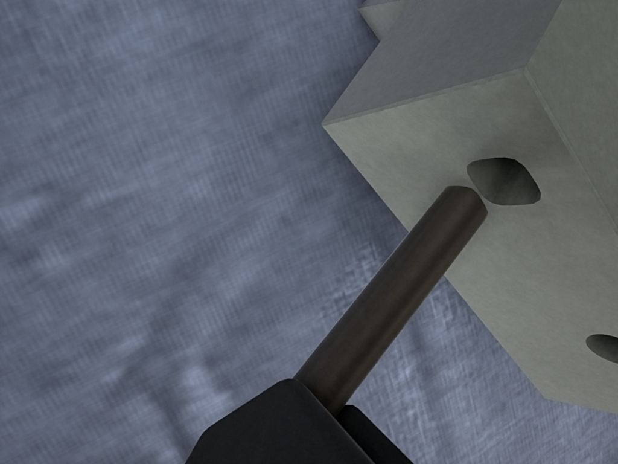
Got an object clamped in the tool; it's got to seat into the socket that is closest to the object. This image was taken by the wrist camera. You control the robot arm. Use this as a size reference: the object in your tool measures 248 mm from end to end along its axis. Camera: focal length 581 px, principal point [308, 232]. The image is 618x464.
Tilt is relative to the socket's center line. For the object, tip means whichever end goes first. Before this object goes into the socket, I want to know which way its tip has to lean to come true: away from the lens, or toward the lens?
Away from the lens
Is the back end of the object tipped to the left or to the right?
left
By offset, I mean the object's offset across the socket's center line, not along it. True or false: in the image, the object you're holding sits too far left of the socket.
True
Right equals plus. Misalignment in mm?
-3.3 mm
